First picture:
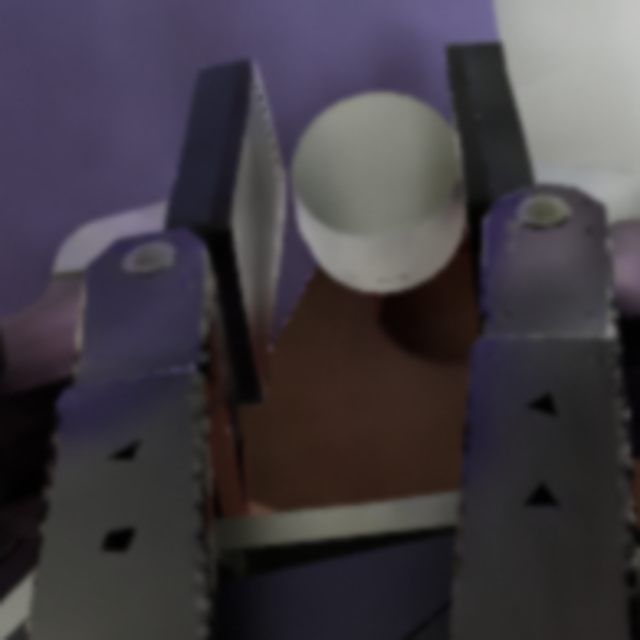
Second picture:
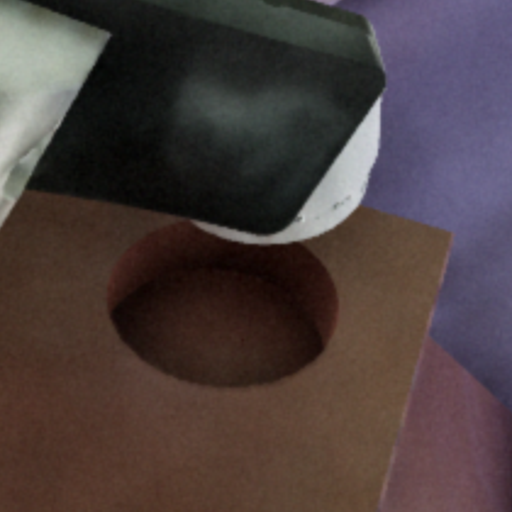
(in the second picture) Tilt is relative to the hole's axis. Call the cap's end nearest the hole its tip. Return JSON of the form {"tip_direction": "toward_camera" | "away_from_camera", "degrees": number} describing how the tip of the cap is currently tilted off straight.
{"tip_direction": "away_from_camera", "degrees": 3}

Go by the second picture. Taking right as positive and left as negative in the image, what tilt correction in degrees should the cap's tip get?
-7°

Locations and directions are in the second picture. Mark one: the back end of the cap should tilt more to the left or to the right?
right

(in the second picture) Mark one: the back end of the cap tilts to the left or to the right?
left

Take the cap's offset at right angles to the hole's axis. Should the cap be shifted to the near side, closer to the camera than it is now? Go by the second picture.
Yes

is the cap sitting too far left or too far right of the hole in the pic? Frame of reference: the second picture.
too far right
